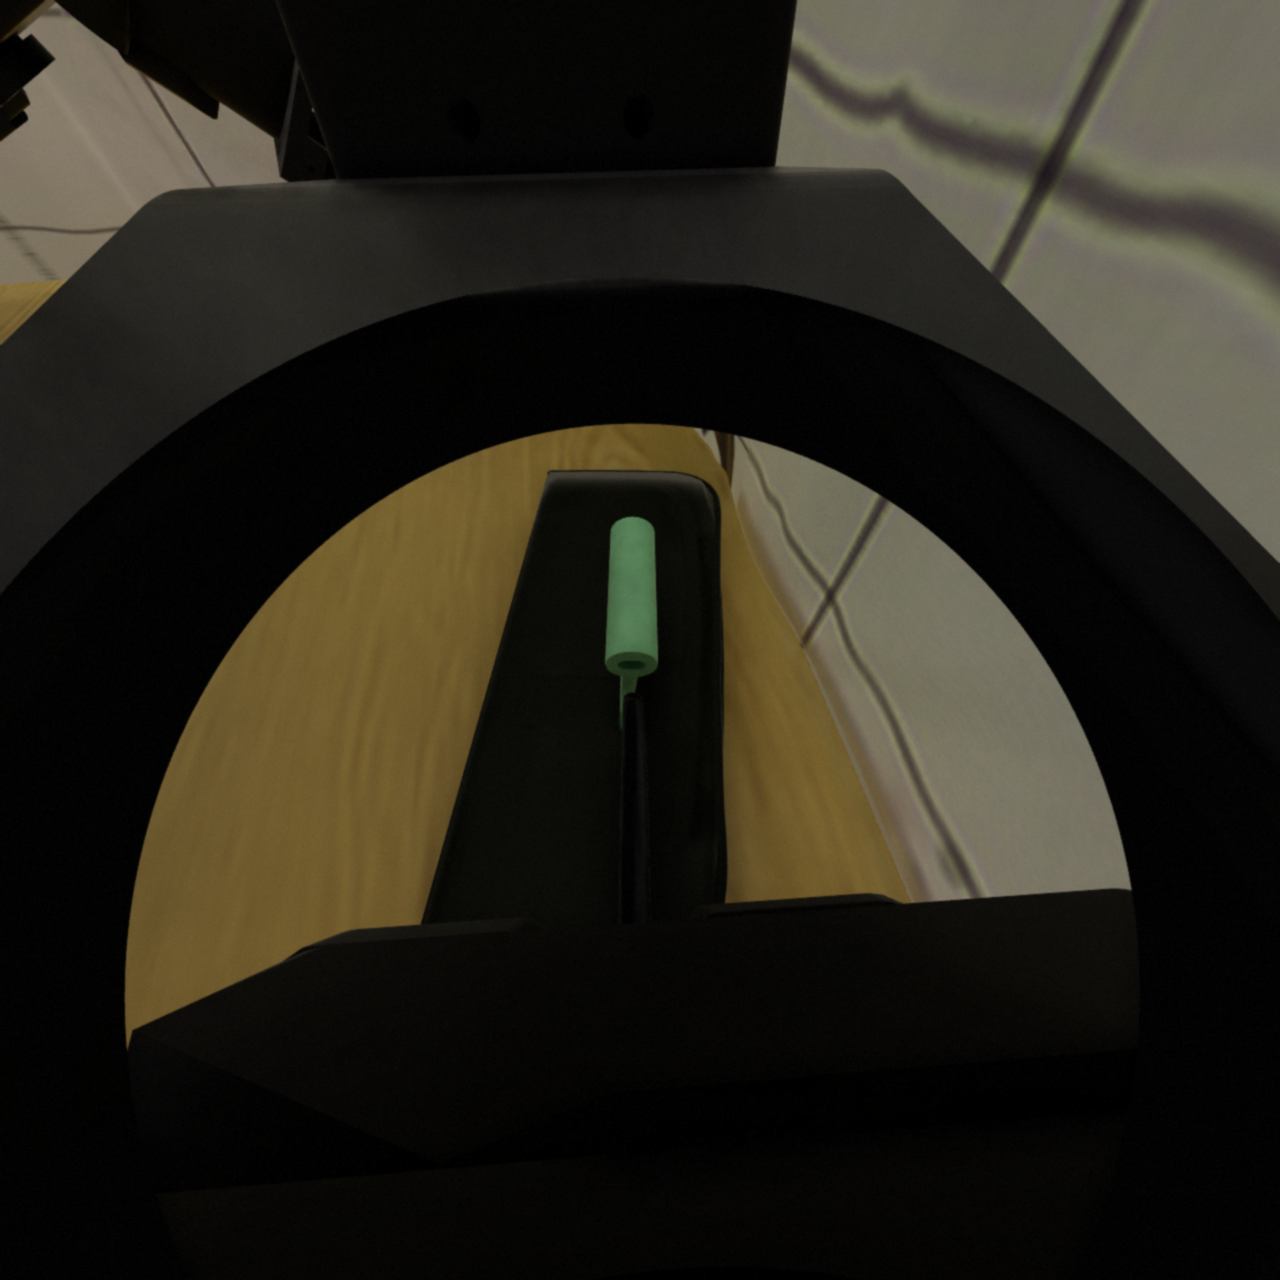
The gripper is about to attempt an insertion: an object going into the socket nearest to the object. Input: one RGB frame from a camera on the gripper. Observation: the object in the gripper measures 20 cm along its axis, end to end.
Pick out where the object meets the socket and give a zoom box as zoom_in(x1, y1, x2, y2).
zoom_in(510, 640, 720, 850)
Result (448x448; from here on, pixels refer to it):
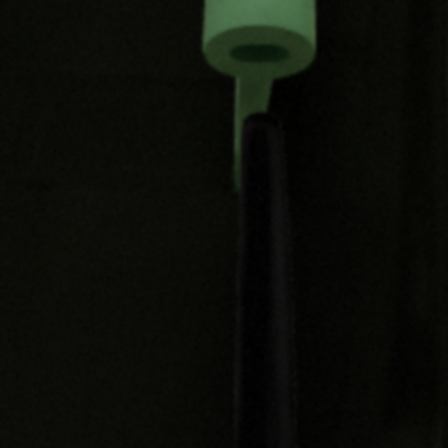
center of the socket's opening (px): [259, 53]
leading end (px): [261, 112]
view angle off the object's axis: 79°
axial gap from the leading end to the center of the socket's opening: 0.85 cm
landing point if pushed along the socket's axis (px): [261, 47]
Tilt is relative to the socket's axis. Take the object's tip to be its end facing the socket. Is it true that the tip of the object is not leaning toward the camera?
No
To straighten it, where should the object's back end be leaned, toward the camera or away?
It should be leaned toward the camera.
